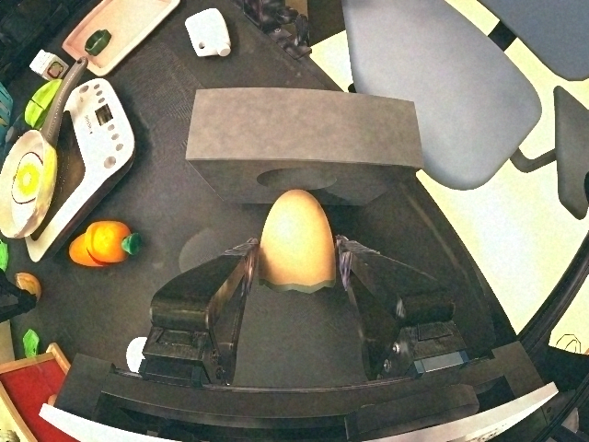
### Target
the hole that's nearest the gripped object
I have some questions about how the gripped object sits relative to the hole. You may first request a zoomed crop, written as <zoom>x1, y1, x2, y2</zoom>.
<zoom>160, 140, 360, 340</zoom>
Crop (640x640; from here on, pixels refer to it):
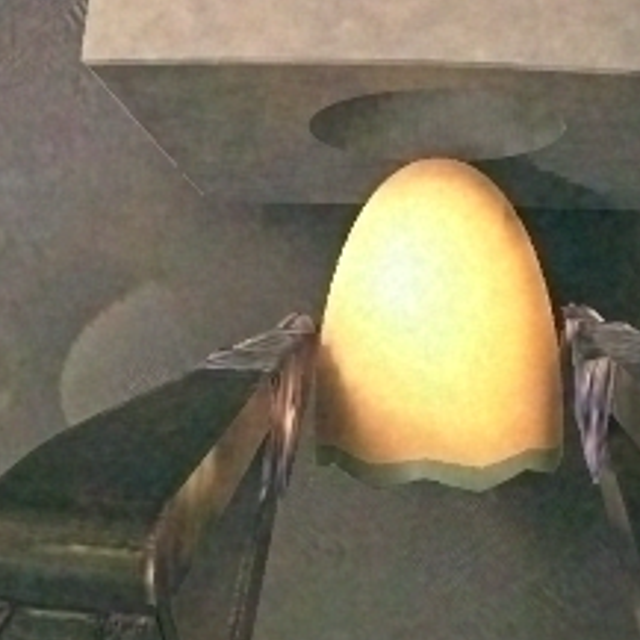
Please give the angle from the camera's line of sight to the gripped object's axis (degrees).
85°
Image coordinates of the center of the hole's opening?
(436, 130)
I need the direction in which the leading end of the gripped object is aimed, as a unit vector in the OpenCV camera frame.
[0.00, -1.00, -0.03]
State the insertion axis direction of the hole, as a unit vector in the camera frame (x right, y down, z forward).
[0.01, -0.99, 0.14]
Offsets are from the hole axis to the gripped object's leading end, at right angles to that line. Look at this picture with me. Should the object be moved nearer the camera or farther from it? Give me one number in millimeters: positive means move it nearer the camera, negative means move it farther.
+5.0 mm
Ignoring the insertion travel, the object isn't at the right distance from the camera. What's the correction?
Bring it closer to the camera.
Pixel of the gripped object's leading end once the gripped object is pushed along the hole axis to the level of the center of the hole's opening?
(438, 138)
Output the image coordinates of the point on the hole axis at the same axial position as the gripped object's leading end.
(436, 150)
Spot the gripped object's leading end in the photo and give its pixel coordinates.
(438, 158)
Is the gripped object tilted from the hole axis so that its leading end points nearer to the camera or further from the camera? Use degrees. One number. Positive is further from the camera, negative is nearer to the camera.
-10
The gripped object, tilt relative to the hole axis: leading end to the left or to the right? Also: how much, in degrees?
left, 1°
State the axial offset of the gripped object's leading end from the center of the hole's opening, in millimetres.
3.5 mm
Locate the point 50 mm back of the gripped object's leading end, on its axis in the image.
(438, 449)
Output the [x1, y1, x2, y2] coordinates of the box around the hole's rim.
[308, 89, 564, 161]
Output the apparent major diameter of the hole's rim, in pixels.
256 px
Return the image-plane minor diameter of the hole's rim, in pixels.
73 px
